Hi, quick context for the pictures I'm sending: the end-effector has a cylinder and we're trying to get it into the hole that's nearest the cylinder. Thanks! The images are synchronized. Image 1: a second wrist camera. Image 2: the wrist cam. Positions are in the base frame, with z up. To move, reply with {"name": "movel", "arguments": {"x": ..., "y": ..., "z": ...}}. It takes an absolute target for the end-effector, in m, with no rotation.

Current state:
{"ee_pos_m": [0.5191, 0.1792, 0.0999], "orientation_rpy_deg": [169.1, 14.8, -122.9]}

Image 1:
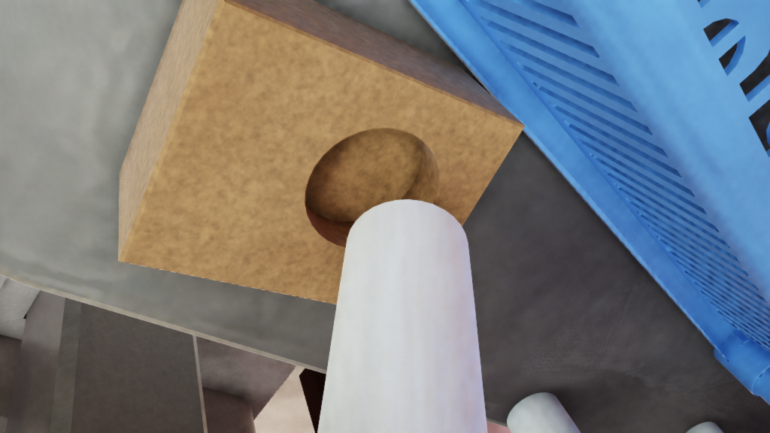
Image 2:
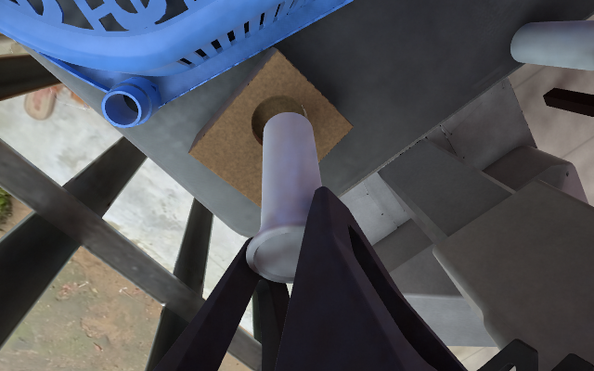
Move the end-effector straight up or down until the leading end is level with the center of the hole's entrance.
{"name": "movel", "arguments": {"x": 0.5191, "y": 0.1792, "z": 0.0827}}

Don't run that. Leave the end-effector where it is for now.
{"name": "movel", "arguments": {"x": 0.5191, "y": 0.1792, "z": 0.0999}}
